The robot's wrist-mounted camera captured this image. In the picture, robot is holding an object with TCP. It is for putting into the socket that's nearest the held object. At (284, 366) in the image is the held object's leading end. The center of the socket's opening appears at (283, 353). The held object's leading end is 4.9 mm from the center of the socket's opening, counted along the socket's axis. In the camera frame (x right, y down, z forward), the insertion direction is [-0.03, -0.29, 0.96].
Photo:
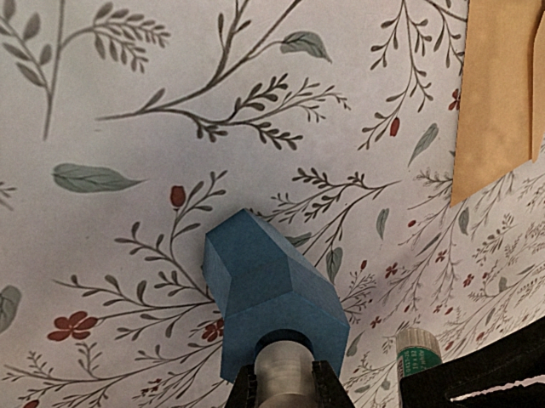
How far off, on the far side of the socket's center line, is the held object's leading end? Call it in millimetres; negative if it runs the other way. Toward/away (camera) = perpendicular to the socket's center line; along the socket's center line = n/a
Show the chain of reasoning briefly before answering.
Leading end at (284, 366), socket at (283, 353)
Gap along the axis ≈ 4.9 mm
Pushed straight in, it lands at (283, 354)
Its miss has a component of 1.0 px away from the camera
Scale that way ≈ 2.37 px/mm
Offset = 1.0 / 2.37 = 0.4 mm
Answer: 0.4
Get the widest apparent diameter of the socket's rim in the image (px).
60 px
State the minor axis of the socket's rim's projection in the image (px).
49 px
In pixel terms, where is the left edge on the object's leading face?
(254, 368)
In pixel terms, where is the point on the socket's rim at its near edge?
(281, 328)
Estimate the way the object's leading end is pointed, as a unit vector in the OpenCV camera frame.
[-0.02, -0.23, 0.97]
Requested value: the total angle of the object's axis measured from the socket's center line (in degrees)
4°
